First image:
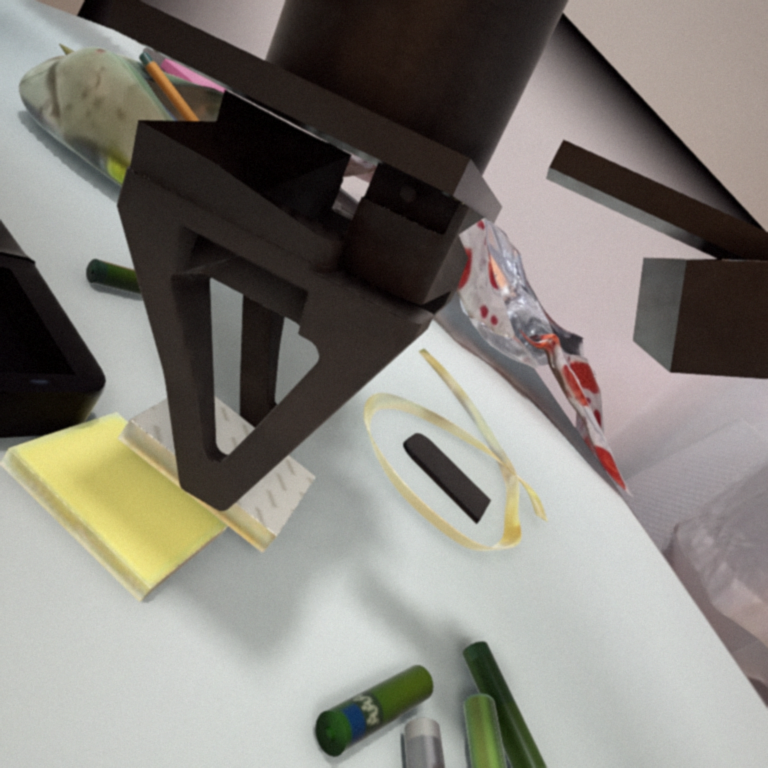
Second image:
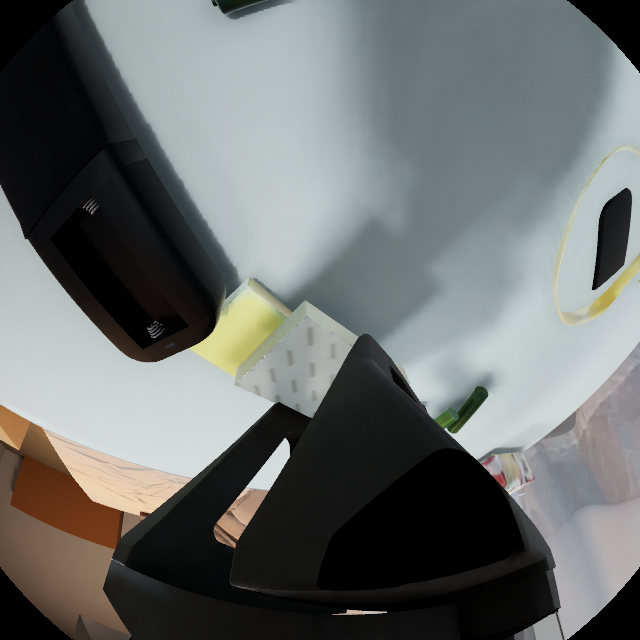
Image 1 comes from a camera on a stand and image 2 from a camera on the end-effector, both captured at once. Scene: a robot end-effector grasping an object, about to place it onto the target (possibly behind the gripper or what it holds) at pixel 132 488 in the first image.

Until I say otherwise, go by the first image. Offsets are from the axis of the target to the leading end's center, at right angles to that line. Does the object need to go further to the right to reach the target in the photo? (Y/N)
N
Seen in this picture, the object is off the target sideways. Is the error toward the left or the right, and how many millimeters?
Toward the right, 16.4 mm
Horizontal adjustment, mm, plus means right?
-16.4 mm
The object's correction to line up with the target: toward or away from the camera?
Toward
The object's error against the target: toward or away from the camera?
Away
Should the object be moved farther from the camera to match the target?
No
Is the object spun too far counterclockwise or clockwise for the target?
Counterclockwise
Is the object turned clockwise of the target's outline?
No.
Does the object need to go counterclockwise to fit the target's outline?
No
